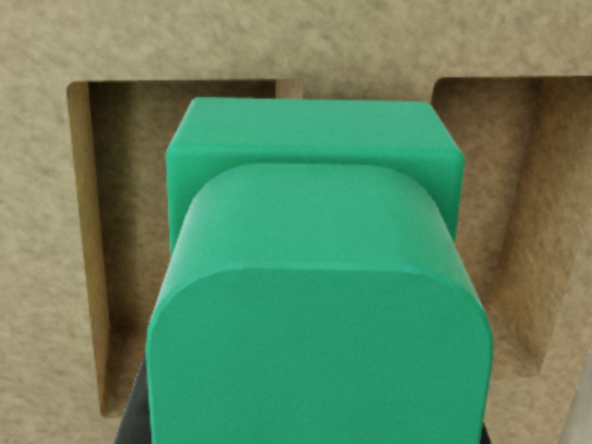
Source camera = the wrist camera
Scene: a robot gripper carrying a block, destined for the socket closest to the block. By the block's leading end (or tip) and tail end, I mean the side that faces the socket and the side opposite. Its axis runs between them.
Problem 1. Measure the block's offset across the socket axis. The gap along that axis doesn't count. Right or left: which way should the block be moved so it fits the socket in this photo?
left
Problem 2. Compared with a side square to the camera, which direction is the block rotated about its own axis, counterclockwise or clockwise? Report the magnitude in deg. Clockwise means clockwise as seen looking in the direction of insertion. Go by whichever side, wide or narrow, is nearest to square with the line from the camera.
Clockwise, 2°
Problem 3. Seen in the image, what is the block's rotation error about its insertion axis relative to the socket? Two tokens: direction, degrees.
anticlockwise 2
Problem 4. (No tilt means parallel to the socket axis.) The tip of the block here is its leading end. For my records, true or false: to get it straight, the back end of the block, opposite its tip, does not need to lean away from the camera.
False
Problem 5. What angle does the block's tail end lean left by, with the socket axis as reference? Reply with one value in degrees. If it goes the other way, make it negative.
9
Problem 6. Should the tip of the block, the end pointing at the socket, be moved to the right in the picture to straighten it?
No
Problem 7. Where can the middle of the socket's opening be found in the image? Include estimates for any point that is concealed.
(191, 267)
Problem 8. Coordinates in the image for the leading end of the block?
(304, 305)
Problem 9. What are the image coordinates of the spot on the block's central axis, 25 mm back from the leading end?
(306, 434)
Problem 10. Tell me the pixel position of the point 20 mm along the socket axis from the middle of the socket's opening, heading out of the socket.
(197, 360)
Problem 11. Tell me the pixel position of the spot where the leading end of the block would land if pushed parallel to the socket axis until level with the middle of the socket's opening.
(290, 256)
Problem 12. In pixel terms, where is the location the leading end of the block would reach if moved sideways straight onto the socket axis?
(194, 319)
